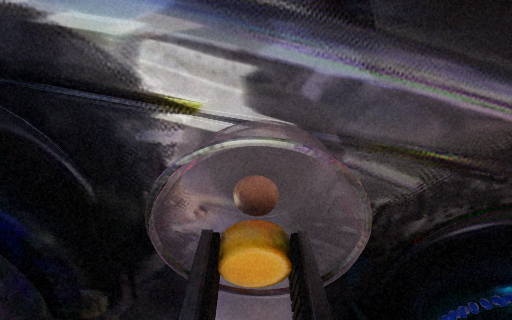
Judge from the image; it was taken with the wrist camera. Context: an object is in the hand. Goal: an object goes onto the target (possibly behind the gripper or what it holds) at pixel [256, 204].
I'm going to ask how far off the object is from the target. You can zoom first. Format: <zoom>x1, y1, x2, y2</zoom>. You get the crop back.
<zoom>170, 130, 310, 270</zoom>
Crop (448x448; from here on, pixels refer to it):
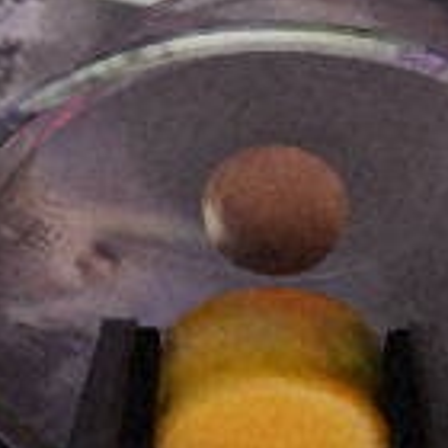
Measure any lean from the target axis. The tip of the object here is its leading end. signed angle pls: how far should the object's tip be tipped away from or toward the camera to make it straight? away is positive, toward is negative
+2.5°
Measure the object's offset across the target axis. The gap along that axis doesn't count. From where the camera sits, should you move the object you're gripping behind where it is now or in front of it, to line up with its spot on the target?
In front
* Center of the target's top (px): [276, 239]
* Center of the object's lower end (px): [272, 355]
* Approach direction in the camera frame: [0.02, -0.54, 0.84]
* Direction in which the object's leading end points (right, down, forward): [0.02, -0.58, 0.82]
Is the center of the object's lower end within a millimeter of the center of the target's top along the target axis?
No
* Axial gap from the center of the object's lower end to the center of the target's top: 17.0 mm
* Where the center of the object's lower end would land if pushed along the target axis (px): [274, 270]
